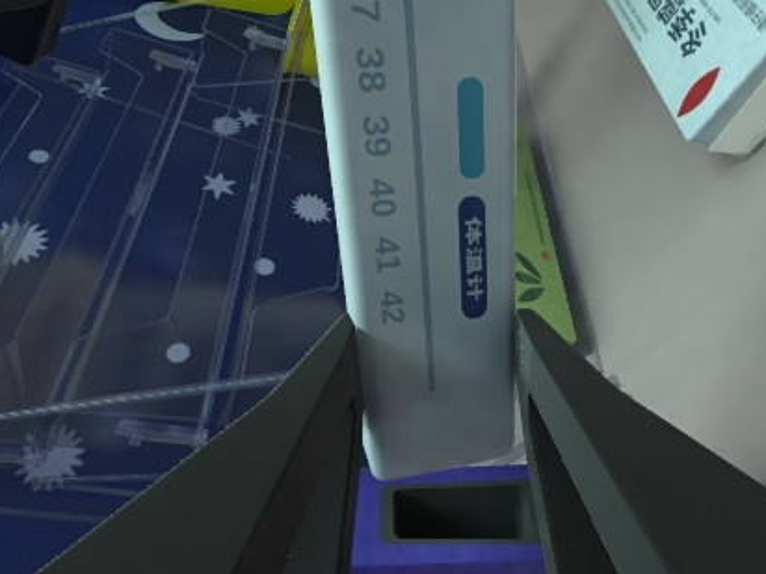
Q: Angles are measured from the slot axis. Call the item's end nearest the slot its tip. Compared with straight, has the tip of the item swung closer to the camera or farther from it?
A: closer

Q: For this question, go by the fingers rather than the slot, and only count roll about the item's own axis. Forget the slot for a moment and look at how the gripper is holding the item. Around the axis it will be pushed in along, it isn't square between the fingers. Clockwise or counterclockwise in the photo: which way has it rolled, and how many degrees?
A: counterclockwise, 15 degrees

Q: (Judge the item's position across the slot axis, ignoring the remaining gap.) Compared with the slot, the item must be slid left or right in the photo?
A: Right

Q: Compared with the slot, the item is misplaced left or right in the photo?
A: Left

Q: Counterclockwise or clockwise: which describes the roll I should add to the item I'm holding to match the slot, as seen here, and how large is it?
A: Clockwise, 14°.

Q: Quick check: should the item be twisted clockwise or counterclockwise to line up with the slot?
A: clockwise

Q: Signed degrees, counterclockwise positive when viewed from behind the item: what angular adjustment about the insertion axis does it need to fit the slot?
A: -14
